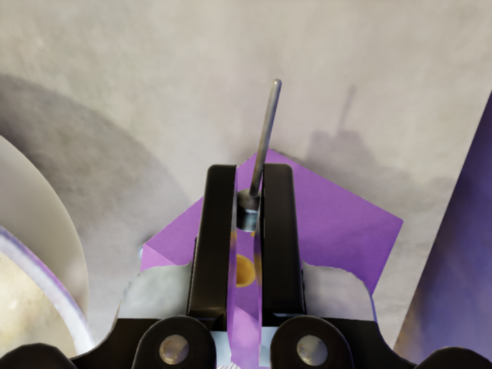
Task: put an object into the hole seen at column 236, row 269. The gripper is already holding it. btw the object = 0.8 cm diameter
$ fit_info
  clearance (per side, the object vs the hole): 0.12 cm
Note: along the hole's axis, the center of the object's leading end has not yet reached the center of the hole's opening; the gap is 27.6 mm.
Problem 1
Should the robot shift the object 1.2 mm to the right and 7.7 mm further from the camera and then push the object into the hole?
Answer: No. Swing the object's tail end 4° to the right, pivoting on its leading end. Then make that move, and guide it straight in.
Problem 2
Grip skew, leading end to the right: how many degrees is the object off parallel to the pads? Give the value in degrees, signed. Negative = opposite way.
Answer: -8
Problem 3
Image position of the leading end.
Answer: (247, 222)
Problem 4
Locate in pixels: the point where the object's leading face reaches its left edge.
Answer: (233, 219)
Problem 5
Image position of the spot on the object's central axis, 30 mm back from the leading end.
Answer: (269, 116)
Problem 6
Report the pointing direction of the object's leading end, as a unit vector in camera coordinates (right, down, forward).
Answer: [-0.15, 0.78, 0.60]
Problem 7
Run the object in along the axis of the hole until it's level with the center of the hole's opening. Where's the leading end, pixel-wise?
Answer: (226, 288)
